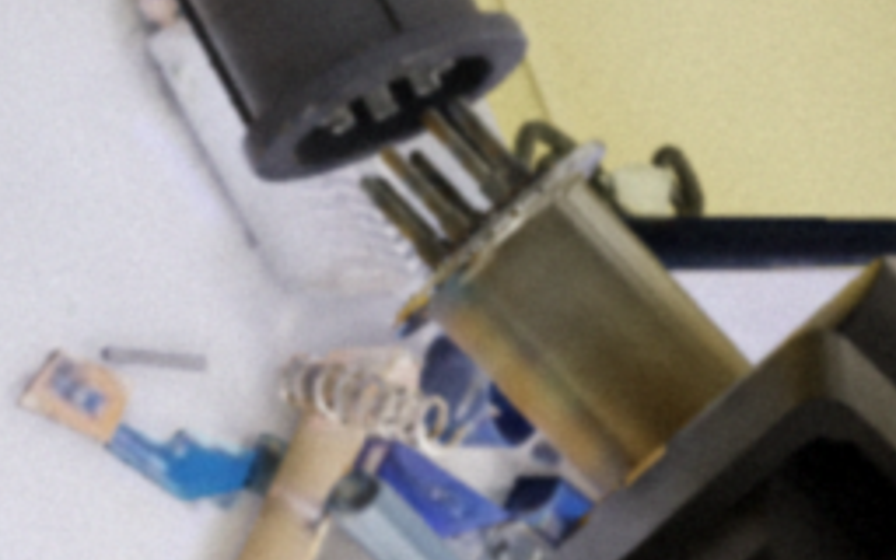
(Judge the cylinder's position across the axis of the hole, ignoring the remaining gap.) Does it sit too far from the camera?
Yes.
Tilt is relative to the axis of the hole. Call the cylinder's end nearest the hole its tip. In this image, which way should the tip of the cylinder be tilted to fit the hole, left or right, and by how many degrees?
Right, 16 degrees
